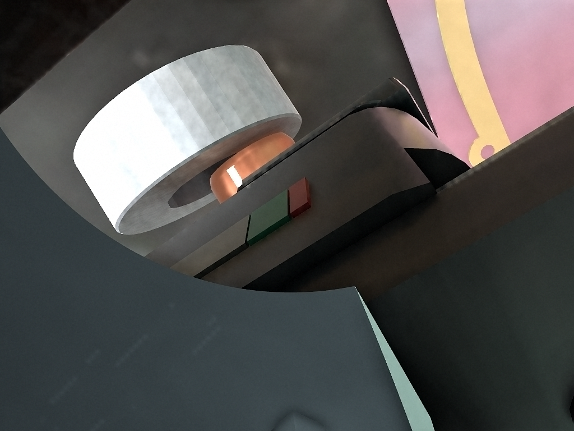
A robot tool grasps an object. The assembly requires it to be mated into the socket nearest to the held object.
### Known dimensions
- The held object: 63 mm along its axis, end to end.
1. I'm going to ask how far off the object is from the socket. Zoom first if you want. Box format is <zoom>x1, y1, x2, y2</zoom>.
<zoom>100, 40, 340, 280</zoom>
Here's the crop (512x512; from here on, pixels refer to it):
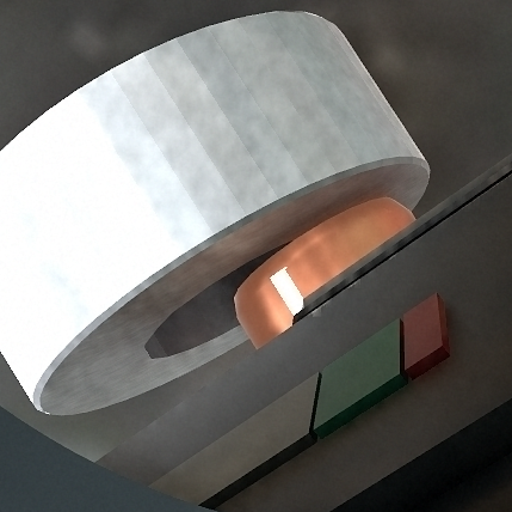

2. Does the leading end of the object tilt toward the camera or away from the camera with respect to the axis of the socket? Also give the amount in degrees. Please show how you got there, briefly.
Leading end at [315, 251]
10 mm back along its center line: [357, 317]
If it were straight, that would be at [357, 317]
The difference has a component of 0.1 px away from the camera
At about 1.12 px/mm, that's 0.1 / 1.12 = 0.1 mm
Its rear end leans asin(0.1 / 10) = 1° that way, so its leading end points toward the camera
So: 1 deg toward

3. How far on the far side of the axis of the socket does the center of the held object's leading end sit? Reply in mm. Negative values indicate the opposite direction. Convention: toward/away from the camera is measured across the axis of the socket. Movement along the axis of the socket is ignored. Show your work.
Leading end at [315, 251], socket at [244, 296]
Gap along the axis ≈ 1.1 mm
Pushed straight in, it lands at [310, 244]
Its miss has a component of 8.1 px toward the camera
Scale that way ≈ 1.69 px/mm
Offset = 8.1 / 1.69 = 4.8 mm
So: -4.8

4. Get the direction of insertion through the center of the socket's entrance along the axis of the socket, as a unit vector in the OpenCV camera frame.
[-0.54, -0.84, 0.06]

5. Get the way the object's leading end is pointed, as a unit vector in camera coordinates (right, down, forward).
[-0.54, -0.84, 0.05]

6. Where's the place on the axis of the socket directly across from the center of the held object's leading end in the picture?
[248, 303]

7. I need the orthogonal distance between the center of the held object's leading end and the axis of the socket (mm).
11.9
